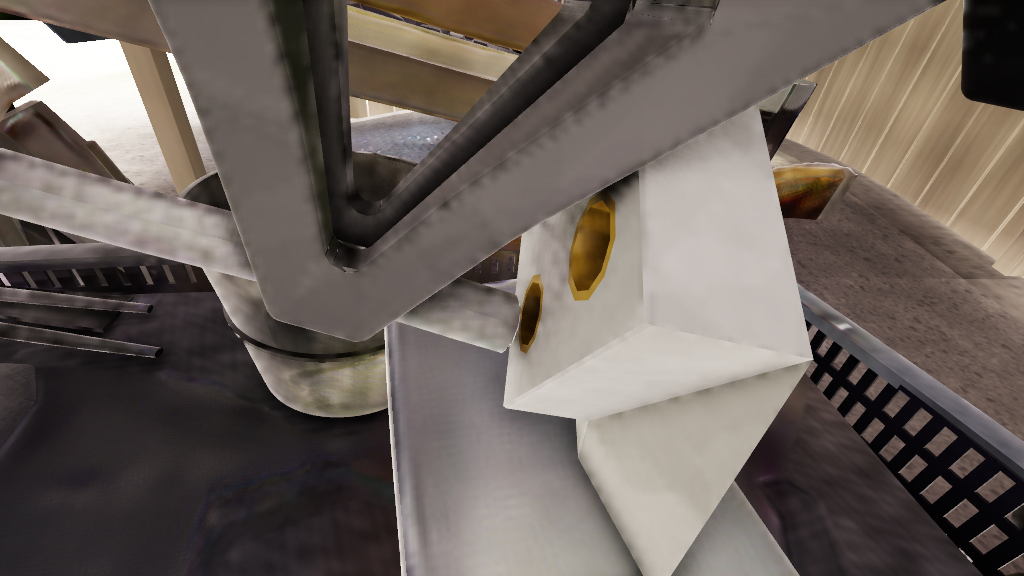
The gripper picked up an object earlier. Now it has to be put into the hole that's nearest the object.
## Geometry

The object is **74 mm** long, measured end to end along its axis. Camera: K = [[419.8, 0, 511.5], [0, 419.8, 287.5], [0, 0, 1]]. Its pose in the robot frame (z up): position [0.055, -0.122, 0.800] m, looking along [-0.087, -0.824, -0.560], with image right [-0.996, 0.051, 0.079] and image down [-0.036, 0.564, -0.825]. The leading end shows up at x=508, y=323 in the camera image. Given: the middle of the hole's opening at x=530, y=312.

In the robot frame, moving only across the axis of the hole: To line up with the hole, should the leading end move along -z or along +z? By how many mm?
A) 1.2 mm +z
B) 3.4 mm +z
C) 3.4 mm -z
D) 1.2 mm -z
B
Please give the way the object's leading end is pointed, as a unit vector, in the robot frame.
[-0.93, -0.08, -0.37]
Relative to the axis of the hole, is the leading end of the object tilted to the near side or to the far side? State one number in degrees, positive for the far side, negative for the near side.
9
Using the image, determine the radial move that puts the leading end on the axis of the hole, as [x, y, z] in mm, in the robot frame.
[-0.7, 0.1, 3.4]
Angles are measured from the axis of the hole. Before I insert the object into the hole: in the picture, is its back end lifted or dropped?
Lifted
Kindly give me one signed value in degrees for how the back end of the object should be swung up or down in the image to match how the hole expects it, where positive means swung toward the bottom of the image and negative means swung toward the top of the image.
+5°
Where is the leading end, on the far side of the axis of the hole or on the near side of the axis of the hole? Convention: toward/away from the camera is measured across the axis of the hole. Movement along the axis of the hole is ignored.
far side
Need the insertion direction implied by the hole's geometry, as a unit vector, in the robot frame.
[-0.98, 0.00, -0.21]
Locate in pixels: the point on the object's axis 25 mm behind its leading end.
x=374, y=284
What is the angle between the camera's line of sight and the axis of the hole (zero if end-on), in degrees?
75
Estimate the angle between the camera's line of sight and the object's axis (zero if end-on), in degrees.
69
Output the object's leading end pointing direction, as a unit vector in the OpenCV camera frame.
[0.89, 0.29, 0.35]
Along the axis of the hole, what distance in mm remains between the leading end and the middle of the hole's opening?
3.1 mm
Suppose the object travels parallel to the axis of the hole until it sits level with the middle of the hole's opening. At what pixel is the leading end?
x=524, y=326
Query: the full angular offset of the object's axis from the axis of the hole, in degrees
11
